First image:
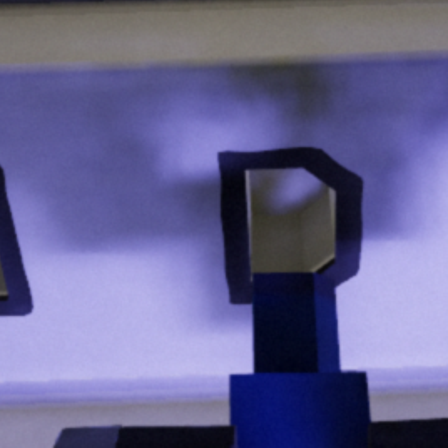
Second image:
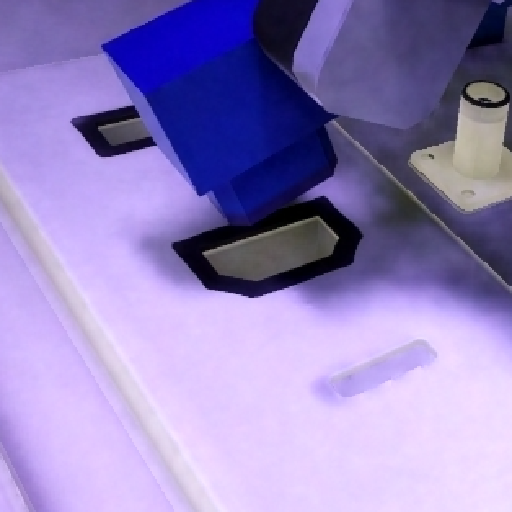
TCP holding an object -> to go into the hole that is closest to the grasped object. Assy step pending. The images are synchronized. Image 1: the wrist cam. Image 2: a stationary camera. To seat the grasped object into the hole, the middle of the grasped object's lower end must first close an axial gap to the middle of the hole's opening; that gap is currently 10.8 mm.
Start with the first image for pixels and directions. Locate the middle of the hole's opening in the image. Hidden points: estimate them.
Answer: (291, 229)

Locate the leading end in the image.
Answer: (294, 304)

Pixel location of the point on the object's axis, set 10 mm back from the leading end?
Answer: (298, 404)

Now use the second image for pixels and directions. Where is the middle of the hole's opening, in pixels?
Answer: (277, 247)

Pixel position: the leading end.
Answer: (278, 184)

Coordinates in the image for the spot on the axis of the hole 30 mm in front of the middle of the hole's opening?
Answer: (276, 58)

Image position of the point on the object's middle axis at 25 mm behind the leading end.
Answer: (212, 37)

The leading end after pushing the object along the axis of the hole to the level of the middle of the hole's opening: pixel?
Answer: (278, 247)

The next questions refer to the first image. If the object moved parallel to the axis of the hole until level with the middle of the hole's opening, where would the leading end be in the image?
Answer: (291, 228)

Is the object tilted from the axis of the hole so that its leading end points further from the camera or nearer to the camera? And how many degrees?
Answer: Nearer, 19°

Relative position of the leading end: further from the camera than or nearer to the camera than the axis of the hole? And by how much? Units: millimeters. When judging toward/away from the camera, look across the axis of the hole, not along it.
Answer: Nearer, 0.2 mm
